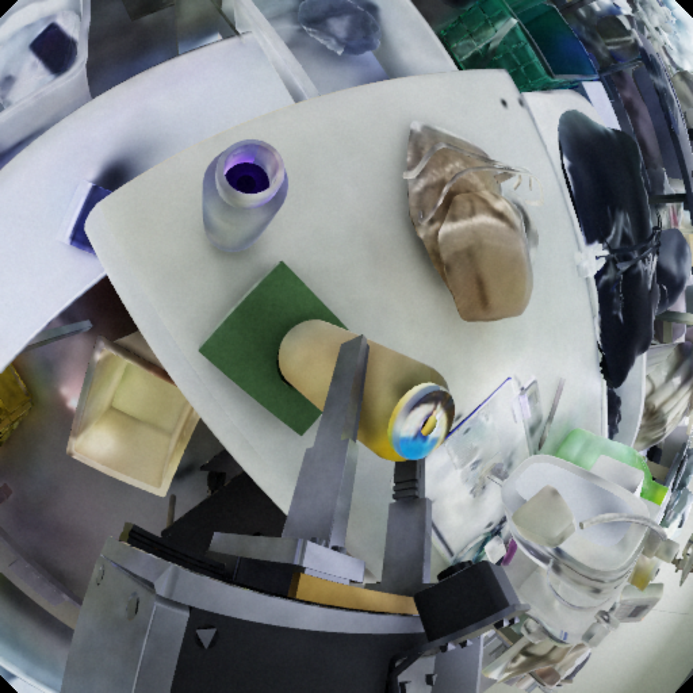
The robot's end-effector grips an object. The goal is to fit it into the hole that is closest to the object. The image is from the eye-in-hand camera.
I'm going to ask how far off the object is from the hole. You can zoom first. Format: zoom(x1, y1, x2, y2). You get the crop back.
zoom(230, 270, 480, 520)
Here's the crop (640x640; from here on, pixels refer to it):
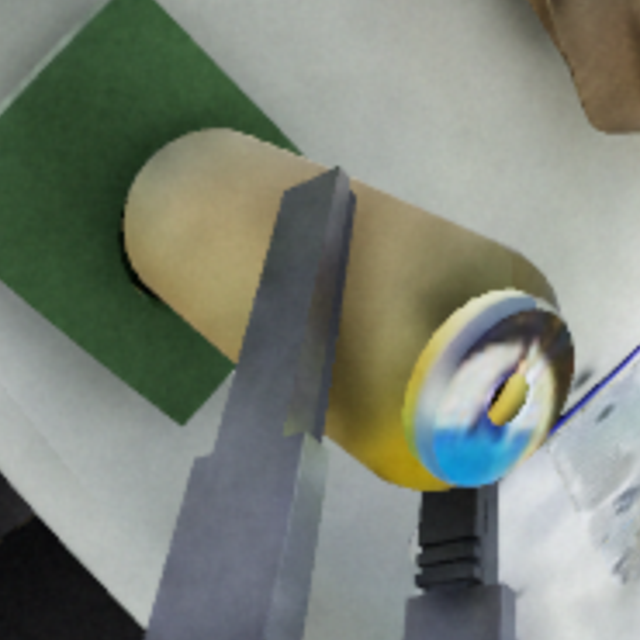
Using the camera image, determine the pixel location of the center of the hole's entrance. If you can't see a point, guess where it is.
(207, 234)
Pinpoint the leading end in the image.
(204, 215)
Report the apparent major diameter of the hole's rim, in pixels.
179 px
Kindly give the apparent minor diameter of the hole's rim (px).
168 px
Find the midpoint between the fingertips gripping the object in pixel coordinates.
(399, 281)
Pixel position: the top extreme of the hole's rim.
(205, 144)
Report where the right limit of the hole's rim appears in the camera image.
(291, 227)
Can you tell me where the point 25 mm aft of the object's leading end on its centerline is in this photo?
(247, 241)
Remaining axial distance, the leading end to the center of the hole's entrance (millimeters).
Unclear from this far: probably 0 to 9 mm. A closer look would help.
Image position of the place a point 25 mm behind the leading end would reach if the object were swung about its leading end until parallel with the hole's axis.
(233, 234)
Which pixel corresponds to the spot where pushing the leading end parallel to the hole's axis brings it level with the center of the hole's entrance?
(199, 212)
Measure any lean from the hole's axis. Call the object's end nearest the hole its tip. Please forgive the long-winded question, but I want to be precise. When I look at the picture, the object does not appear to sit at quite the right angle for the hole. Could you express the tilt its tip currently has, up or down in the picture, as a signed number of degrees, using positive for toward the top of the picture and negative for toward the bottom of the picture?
+5.3°
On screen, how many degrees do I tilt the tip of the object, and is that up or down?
5.3°, down
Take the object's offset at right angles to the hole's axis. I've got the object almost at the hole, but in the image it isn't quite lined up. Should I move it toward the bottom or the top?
bottom
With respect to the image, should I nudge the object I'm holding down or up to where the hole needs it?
down
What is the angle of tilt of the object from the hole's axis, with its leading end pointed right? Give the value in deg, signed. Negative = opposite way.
-8.5
